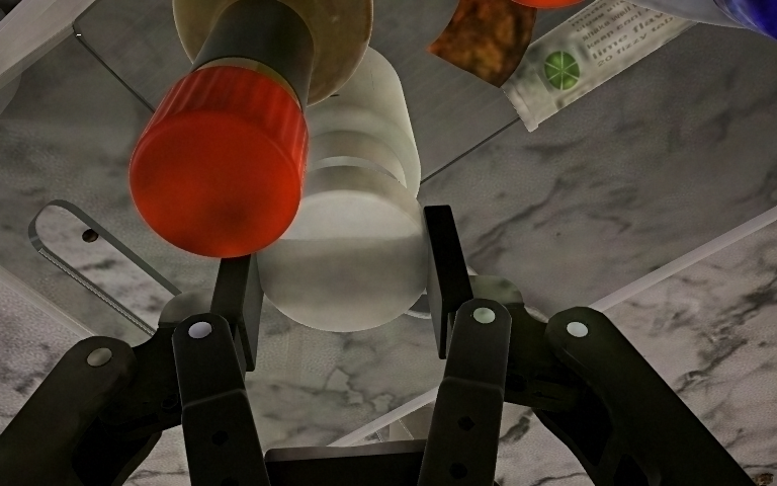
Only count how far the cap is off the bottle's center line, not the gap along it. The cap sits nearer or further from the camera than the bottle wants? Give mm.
Nearer, 3.3 mm.

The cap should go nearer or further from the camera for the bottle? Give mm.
Further, 3.3 mm.
